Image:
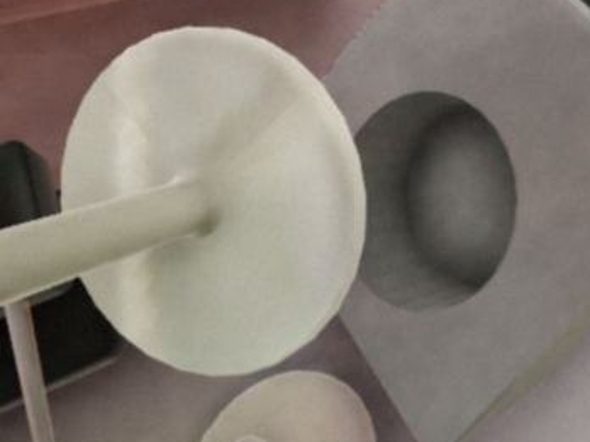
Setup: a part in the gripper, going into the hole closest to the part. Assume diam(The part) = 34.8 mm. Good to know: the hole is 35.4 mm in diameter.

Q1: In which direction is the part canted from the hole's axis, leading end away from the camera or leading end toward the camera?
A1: Away
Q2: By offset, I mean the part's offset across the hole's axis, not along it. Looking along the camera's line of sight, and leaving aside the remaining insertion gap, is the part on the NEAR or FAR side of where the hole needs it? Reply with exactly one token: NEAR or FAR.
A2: NEAR
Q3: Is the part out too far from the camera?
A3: No
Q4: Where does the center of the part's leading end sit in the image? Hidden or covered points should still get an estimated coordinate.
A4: (214, 197)
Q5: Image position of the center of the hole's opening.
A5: (419, 198)
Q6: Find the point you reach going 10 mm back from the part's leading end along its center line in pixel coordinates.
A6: (123, 227)
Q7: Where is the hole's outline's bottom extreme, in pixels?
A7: (422, 313)
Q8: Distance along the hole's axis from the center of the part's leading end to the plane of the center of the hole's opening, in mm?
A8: 39.4 mm
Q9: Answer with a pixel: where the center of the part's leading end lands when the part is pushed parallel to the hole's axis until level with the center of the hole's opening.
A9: (433, 186)
